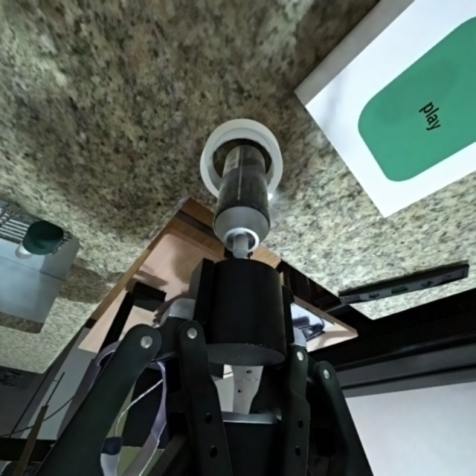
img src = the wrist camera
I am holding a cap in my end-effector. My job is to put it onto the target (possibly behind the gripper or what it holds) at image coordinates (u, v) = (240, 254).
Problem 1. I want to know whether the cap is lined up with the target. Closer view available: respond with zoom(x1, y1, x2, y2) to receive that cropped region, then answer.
zoom(200, 210, 330, 340)
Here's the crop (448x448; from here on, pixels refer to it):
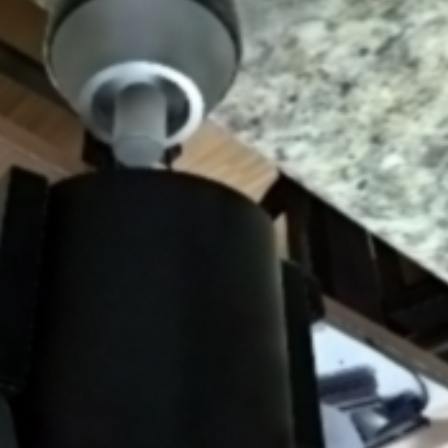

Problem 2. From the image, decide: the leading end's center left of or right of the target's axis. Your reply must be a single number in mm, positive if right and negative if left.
2.4

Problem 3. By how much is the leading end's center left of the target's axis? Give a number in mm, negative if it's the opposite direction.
-2.4

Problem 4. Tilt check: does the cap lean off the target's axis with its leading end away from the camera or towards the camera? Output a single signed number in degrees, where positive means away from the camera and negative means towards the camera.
-5

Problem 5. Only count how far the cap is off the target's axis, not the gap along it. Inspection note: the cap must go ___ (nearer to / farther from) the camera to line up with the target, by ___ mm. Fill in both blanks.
Farther from, 2.6 mm

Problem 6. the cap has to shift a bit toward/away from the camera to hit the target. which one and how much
away, 2.6 mm

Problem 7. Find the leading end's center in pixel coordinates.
(145,242)

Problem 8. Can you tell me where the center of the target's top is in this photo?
(138,153)

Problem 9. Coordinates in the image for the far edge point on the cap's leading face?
(142,301)

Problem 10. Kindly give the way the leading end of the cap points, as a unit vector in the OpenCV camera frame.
[0.06, -0.75, 0.66]

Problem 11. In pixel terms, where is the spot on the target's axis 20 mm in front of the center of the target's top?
(134,225)

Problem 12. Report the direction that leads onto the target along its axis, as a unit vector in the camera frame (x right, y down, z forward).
[0.05, -0.69, 0.72]

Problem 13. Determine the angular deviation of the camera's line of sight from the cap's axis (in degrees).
60°

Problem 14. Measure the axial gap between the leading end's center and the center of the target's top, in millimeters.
25.9 mm

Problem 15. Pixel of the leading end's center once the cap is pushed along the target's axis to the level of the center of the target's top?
(149,145)
